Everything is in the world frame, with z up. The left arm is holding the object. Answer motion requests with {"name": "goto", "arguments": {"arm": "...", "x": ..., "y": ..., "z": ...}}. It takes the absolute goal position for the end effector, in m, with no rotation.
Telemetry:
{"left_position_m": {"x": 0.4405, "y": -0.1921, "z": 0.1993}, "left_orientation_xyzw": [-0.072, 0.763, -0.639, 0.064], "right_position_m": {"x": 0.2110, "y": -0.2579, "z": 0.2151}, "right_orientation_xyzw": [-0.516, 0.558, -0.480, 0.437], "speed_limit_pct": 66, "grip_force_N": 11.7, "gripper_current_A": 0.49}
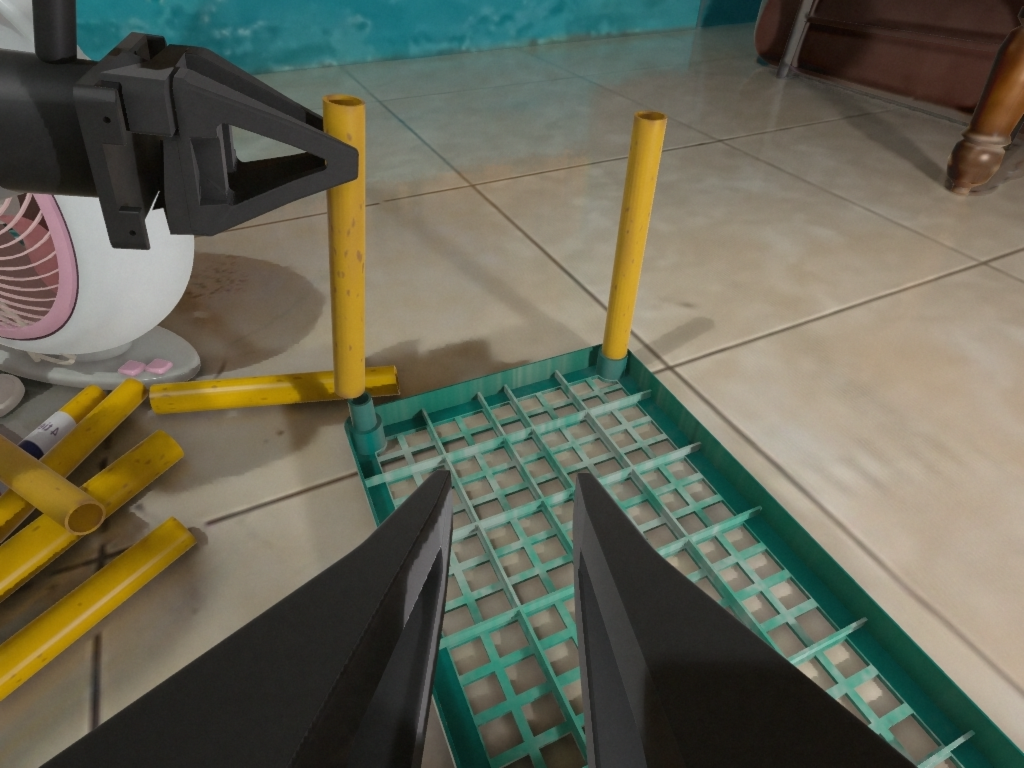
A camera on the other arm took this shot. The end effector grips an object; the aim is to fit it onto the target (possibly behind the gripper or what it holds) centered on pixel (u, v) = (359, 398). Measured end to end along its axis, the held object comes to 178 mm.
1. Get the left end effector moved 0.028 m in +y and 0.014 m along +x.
{"name": "goto", "arguments": {"arm": "left", "x": 0.4545, "y": -0.1641, "z": 0.1993}}

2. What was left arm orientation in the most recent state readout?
[-0.072, 0.763, -0.639, 0.064]

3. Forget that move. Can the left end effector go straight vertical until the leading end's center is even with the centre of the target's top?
{"name": "goto", "arguments": {"arm": "left", "x": 0.4405, "y": -0.1921, "z": 0.1945}}
